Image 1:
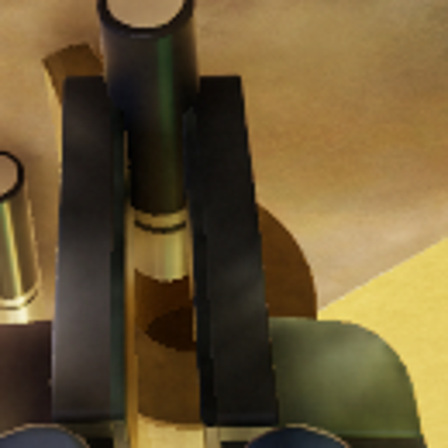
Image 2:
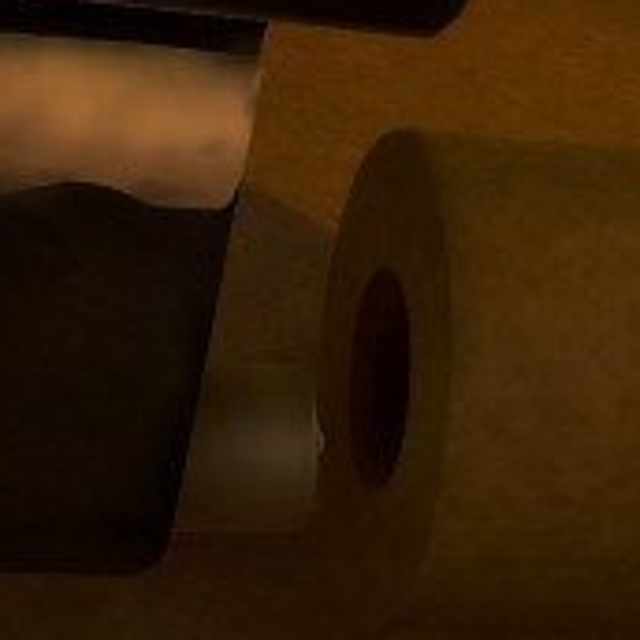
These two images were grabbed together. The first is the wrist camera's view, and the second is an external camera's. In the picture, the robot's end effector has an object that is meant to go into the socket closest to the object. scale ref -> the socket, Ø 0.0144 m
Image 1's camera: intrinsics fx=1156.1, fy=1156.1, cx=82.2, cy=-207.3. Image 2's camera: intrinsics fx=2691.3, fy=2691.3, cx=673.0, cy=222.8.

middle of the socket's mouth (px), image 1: [186, 292]
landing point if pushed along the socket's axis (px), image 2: [375, 449]
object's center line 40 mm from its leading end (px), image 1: [147, 27]
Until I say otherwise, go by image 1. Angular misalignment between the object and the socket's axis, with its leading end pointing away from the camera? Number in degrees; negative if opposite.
-1.6
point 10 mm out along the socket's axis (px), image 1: [183, 248]
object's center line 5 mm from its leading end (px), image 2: [236, 447]
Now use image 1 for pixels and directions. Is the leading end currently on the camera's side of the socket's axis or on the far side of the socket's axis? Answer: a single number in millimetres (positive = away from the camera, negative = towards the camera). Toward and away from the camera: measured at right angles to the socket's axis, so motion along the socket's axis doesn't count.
3.9
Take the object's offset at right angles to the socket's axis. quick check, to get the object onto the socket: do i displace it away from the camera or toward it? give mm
toward the camera, 3.9 mm
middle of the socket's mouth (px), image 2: [378, 379]
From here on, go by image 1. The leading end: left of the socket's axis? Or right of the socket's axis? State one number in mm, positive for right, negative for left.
-2.0
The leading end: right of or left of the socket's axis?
left
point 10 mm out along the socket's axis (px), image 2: [221, 372]
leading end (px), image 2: [316, 447]
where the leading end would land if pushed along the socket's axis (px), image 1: [167, 264]
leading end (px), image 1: [166, 247]
